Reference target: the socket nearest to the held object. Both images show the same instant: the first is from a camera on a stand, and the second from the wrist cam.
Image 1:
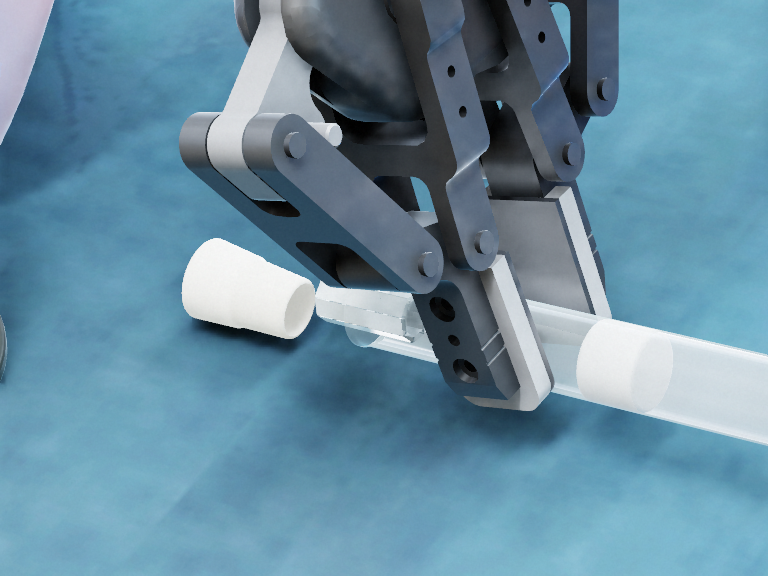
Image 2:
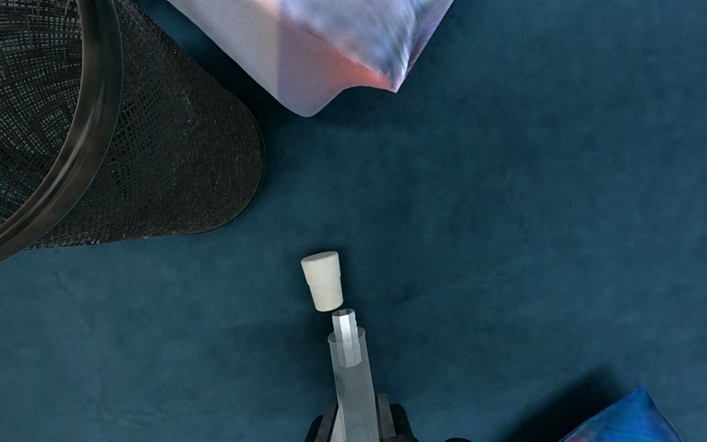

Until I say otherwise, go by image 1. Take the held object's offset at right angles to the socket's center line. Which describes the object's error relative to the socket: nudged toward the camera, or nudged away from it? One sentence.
It's nudged away from the camera.
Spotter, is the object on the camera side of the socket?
No
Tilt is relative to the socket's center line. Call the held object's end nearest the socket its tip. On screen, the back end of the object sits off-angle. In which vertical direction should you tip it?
Down
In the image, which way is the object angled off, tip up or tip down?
Tip down
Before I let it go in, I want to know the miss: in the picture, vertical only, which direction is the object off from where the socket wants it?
Up
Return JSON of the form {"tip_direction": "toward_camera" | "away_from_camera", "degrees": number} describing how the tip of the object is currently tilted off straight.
{"tip_direction": "away_from_camera", "degrees": 7}
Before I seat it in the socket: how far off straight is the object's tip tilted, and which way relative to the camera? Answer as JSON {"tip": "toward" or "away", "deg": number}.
{"tip": "away", "deg": 7}
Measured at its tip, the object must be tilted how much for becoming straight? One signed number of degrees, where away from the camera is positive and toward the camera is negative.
-7°
